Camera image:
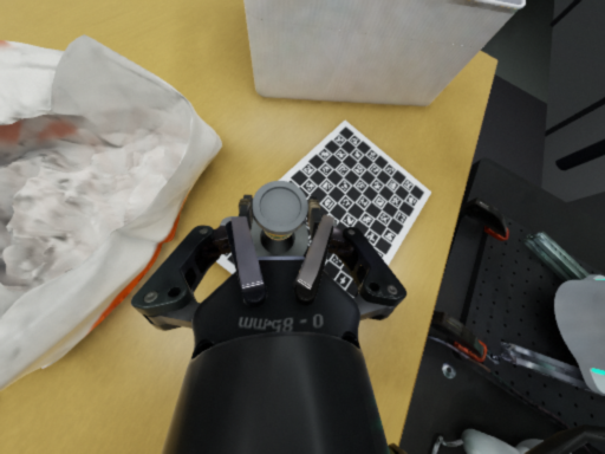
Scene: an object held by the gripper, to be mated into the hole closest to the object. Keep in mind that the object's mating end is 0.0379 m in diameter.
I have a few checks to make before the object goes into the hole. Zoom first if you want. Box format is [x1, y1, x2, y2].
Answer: [230, 150, 350, 270]
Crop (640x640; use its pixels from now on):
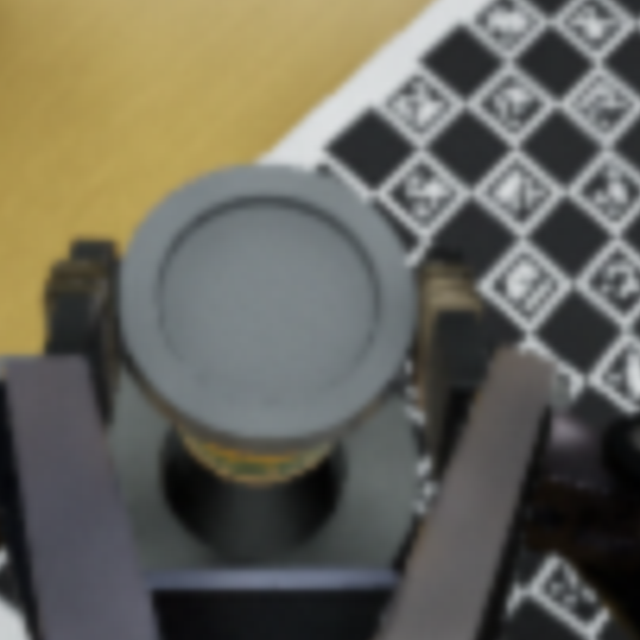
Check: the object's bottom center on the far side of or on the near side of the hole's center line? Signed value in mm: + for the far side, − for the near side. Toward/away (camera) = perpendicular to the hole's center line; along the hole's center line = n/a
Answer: 13.1
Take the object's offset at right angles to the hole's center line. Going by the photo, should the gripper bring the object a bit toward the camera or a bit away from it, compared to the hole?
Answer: A bit toward the camera, 13.1 mm.
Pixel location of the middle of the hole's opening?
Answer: [254, 464]
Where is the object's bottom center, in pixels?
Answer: [260, 402]
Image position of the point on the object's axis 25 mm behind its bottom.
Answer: [263, 361]
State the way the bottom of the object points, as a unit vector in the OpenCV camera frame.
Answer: [-0.14, 0.30, 0.94]
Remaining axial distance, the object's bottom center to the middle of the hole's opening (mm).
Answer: Hard to tell when looking along the axis: probably 0 to 14 mm. A side view would help.
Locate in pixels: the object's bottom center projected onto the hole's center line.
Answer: [254, 462]
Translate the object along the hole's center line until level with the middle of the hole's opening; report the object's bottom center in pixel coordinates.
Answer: [259, 405]
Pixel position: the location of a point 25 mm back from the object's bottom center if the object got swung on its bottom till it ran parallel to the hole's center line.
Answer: [266, 361]
